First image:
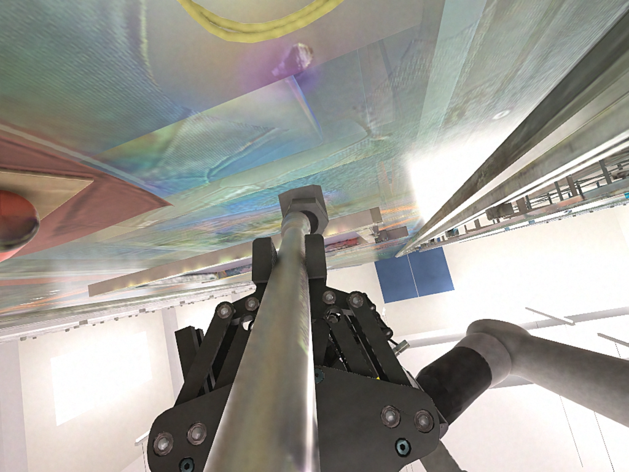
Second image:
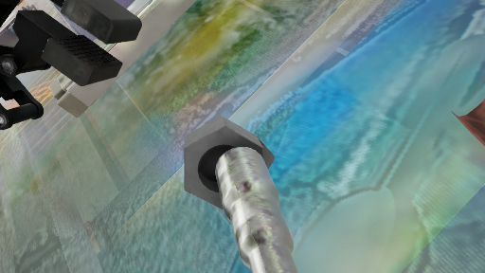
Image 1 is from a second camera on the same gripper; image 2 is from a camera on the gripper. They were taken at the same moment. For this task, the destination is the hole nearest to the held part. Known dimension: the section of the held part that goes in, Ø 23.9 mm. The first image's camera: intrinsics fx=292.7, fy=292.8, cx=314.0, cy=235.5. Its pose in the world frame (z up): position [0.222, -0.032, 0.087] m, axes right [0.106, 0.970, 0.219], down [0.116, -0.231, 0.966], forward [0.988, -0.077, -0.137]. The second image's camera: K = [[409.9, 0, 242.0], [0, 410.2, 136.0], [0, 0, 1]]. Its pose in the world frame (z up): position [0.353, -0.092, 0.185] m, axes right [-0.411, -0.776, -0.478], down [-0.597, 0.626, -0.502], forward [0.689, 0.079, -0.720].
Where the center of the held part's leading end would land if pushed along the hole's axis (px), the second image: x=238, y=164
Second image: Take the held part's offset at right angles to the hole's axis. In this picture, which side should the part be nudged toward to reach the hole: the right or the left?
It should be nudged toward the left.
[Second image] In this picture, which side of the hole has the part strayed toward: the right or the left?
It has strayed toward the right.
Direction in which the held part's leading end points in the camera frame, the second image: [-0.17, -0.45, 0.88]
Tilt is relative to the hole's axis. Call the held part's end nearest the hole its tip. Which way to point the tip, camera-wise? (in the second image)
Away from the camera.
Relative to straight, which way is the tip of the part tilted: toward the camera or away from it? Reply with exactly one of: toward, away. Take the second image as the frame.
toward
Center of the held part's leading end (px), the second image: x=239, y=168
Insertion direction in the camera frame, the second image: [-0.14, -0.29, 0.95]
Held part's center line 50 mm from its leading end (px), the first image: x=295, y=234
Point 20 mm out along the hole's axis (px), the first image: x=304, y=231
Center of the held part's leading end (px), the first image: x=296, y=224
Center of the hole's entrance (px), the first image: x=304, y=223
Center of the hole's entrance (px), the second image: x=223, y=169
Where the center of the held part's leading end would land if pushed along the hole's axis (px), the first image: x=296, y=222
